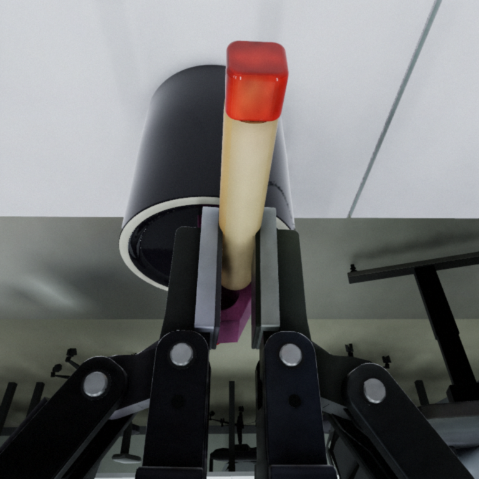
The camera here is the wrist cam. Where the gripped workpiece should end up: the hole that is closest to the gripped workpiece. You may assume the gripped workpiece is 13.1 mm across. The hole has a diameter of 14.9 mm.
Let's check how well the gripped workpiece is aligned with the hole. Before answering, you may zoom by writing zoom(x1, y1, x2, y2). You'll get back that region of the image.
zoom(140, 160, 330, 350)
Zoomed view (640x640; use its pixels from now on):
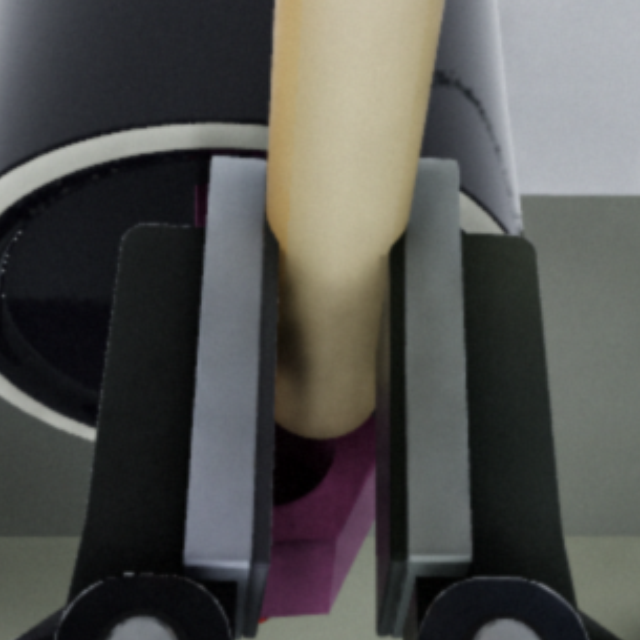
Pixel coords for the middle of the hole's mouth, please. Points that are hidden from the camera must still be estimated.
(265, 441)
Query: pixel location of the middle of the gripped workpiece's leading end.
(319, 382)
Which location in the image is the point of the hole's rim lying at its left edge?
(193, 438)
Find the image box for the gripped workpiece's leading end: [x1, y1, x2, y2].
[258, 328, 380, 438]
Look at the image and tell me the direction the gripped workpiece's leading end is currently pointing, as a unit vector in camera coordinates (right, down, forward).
[-0.06, 0.52, 0.86]
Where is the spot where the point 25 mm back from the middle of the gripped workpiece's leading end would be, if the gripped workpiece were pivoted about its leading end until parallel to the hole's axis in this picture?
(329, 239)
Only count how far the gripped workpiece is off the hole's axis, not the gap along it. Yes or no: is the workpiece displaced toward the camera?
No
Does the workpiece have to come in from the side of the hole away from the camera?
Yes
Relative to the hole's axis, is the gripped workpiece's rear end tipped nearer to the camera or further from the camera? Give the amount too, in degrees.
Nearer, 5 deg
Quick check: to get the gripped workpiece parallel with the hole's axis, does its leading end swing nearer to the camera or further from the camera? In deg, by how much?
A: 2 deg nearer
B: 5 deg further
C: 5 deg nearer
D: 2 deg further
C
